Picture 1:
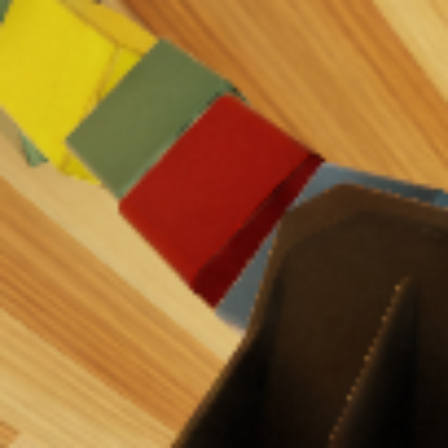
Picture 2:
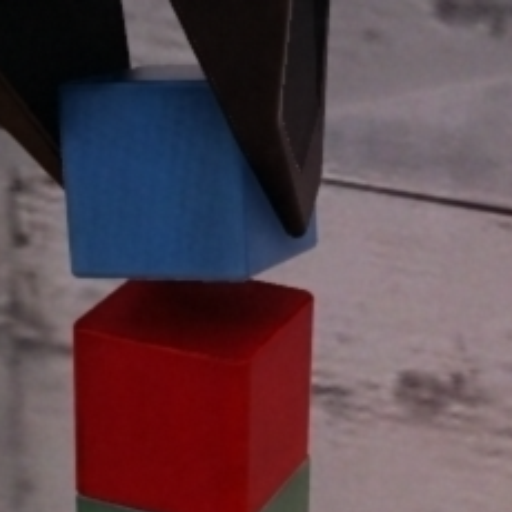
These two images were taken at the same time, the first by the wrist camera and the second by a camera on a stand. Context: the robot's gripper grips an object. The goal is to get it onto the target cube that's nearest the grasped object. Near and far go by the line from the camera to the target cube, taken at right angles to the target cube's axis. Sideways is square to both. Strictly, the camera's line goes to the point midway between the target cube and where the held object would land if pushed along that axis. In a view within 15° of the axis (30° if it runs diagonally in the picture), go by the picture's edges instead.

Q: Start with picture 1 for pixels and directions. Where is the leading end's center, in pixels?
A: x=324, y=287
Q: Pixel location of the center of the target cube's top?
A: x=299, y=266
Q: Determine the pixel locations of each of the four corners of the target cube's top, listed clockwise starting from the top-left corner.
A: x=315, y=146, x=403, y=249, x=285, y=375, x=182, y=285
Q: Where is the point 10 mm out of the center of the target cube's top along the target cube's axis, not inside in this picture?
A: x=332, y=294
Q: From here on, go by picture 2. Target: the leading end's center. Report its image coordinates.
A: x=197, y=263
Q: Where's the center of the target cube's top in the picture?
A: x=195, y=307
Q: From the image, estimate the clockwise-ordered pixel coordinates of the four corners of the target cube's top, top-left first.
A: x=64, y=325, x=152, y=256, x=321, y=290, x=245, y=364
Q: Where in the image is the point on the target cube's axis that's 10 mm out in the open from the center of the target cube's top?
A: x=196, y=247
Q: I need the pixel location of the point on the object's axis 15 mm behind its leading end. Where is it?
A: x=191, y=165
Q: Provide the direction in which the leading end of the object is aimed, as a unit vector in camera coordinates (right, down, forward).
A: [0.05, 0.98, 0.21]
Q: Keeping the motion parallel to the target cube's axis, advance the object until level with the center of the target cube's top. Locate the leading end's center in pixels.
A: x=197, y=307
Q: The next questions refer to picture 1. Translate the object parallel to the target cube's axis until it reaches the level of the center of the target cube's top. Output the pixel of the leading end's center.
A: x=300, y=266
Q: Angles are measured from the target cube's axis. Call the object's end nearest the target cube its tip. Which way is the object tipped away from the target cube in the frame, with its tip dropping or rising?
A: dropping
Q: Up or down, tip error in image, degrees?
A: Down 11°
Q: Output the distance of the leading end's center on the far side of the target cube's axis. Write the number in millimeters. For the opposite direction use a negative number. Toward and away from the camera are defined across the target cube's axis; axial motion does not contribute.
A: 0.1
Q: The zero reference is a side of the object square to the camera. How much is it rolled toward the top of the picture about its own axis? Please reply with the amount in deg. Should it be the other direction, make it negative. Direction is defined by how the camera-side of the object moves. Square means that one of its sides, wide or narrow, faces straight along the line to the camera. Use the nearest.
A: 17
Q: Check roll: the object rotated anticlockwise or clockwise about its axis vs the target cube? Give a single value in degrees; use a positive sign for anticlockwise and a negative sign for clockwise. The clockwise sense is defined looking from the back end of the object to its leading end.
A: 1
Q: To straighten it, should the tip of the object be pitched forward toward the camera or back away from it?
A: The tip should be pitched forward toward the camera.
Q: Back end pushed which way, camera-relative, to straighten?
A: Away from the camera.
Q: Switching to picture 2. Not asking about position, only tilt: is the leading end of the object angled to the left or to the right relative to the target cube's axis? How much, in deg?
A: right, 4°
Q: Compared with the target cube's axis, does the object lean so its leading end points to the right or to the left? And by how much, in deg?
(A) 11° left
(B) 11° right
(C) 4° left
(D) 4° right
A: D
